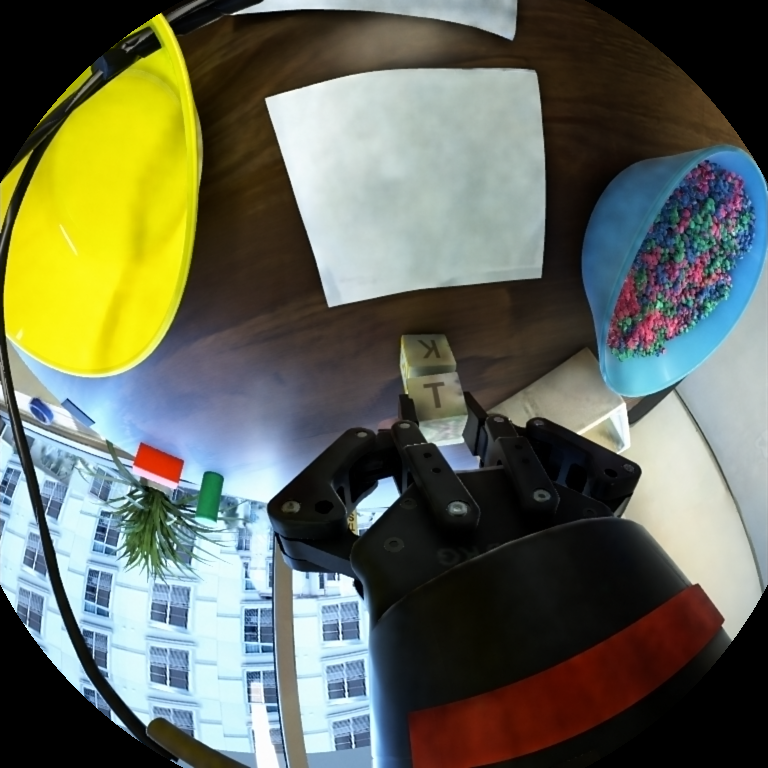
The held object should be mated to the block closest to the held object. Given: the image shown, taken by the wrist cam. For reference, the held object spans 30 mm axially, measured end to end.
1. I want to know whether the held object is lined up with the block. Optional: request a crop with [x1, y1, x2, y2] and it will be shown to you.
[380, 320, 510, 450]
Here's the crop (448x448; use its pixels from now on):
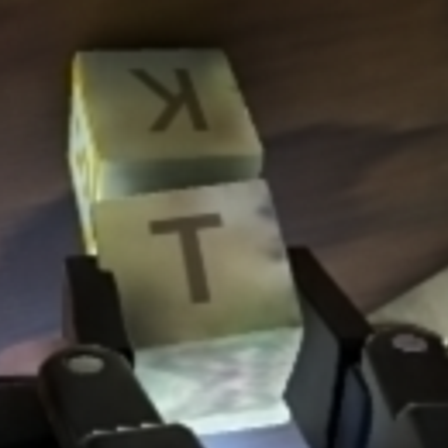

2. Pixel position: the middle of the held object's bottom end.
x=180, y=244

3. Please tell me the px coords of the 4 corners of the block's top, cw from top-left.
x=100, y=160, x=268, y=151, x=239, y=261, x=88, y=271

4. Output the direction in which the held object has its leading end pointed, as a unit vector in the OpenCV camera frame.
[-0.04, -0.75, 0.66]

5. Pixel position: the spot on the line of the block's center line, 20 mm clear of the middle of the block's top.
x=197, y=303

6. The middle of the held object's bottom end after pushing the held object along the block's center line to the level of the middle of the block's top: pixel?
x=174, y=220

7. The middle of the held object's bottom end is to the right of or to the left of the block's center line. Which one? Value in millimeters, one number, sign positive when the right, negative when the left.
-0.4

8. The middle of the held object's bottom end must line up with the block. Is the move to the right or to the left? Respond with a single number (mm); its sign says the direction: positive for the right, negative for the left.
0.4

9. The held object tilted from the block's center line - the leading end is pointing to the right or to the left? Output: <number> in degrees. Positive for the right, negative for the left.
2.7

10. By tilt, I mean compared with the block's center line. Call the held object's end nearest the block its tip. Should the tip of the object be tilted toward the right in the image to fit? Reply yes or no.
no

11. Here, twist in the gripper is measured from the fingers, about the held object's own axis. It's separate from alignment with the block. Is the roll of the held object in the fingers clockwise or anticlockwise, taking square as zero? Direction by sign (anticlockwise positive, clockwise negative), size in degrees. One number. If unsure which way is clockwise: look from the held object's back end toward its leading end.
8.2

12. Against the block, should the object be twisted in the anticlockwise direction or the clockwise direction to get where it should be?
clockwise

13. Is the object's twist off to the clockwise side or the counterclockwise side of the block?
counterclockwise

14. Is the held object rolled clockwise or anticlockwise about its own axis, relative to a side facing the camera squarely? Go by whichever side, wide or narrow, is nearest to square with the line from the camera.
clockwise

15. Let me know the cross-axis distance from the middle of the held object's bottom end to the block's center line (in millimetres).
1.6 mm
